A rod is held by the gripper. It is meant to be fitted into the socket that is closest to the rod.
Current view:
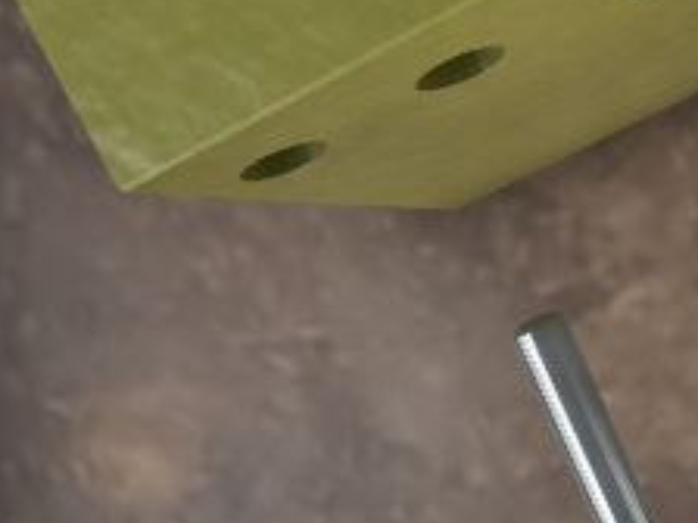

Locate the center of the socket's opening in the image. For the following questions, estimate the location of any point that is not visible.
(460, 68)

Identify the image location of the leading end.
(534, 318)

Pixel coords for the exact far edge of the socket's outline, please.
(465, 80)

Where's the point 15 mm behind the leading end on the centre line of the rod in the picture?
(587, 435)

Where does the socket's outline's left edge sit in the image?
(415, 88)

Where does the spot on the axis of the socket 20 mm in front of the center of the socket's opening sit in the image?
(535, 242)

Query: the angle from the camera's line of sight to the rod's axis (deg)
87 degrees

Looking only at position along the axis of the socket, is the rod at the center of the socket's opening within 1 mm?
No

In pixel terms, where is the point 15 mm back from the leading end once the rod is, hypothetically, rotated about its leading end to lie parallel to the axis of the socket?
(586, 435)

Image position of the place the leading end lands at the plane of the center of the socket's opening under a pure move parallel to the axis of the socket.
(427, 76)

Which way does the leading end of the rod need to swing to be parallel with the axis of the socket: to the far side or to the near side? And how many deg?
0 degrees

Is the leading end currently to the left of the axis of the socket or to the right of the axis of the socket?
Left

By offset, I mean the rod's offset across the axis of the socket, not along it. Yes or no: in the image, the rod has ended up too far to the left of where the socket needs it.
Yes

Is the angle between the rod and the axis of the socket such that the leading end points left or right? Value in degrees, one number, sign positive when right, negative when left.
-1

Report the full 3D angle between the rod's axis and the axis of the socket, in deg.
1 degree
